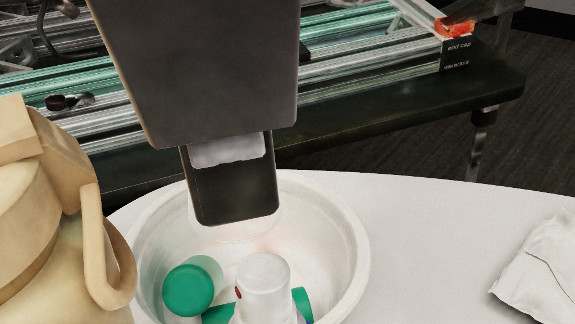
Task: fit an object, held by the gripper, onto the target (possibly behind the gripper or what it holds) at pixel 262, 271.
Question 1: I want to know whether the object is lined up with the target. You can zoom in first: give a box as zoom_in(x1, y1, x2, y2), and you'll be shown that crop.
zoom_in(160, 150, 320, 310)
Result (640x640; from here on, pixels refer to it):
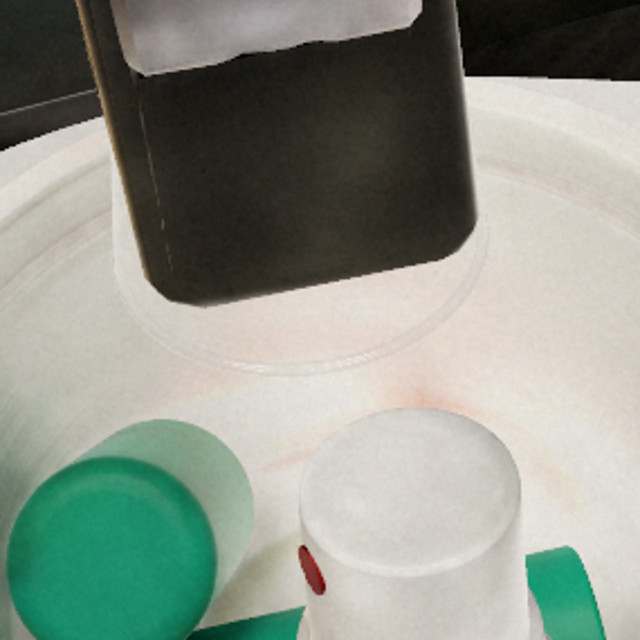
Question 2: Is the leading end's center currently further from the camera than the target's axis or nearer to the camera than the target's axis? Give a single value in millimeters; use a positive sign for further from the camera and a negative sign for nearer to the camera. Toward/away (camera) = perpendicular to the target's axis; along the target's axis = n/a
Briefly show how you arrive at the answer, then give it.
Leading end at (301, 244), target at (409, 484)
Gap along the axis ≈ 23.8 mm
Pushed straight on, it lands at (326, 464)
Its miss has a component of 29.4 px further from the camera
Scale that way ≈ 9.62 px/mm
Offset = 29.4 / 9.62 = 3.1 mm
So: 3.1
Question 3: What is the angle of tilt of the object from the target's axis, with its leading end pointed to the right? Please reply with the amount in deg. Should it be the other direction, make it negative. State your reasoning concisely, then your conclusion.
Leading end at (301, 244)
10 mm back along its center line: (291, 139)
If it were straight, that would be at (289, 140)
The difference has a component of 1.8 px to the right
At about 14.21 px/mm, that's 1.8 / 14.21 = 0.1 mm
Its back end leans asin(0.1 / 10) = 1° that way, so its leading end points to the left
So: -1
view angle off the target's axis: 41°
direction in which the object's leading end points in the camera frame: [0.02, 0.79, 0.61]
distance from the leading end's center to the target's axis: 7.0 mm
